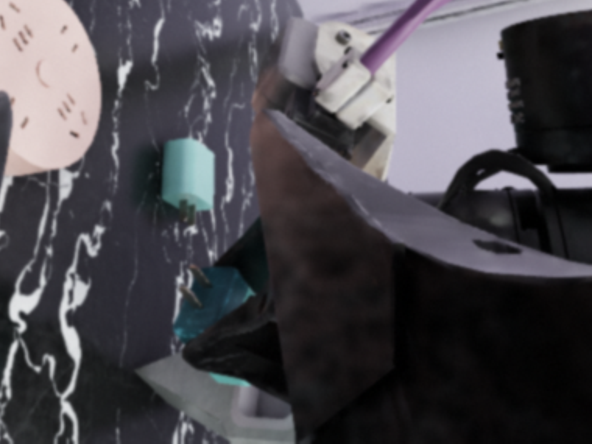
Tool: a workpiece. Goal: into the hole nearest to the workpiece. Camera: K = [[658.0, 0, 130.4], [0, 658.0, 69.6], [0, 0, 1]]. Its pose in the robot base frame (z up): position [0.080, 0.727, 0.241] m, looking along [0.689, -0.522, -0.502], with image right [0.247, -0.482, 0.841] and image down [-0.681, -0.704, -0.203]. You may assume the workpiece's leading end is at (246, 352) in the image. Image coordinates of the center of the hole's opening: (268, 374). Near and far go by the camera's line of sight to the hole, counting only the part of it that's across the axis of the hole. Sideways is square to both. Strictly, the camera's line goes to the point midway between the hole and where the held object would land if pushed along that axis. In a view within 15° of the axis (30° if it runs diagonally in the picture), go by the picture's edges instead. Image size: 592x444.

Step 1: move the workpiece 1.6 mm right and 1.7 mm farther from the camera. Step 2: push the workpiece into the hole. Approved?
Not yet. That move goes the wrong way. Tilt the workpiece's rear end 11° closer to the camera, pivoting on its leading end. Roll it 9° counterclockwise, as seen from its rear end. Move the workpiece 1.6 mm right and 1.7 mm closer to the camera. Then push it straight in.
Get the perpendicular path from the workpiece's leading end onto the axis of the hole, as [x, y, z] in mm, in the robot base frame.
[-0.1, 0.0, 2.3]
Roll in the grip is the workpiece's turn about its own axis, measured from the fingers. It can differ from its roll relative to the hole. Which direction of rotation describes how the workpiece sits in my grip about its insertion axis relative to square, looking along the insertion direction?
Clockwise
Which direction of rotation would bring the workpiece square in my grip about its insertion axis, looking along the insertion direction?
Counterclockwise
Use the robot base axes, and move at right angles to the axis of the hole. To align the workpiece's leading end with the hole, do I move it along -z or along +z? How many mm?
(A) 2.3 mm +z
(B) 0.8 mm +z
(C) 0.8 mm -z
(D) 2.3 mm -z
A
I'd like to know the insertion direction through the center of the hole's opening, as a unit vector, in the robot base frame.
[0.00, -1.00, 0.00]
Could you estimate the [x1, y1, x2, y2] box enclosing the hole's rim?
[236, 335, 298, 420]
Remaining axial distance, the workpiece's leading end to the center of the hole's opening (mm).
25.7 mm
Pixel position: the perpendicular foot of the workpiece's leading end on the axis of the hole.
(250, 352)
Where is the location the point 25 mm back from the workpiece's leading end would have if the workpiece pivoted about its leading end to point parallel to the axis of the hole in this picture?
(227, 328)
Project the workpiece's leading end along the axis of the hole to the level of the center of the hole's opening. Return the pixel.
(264, 374)
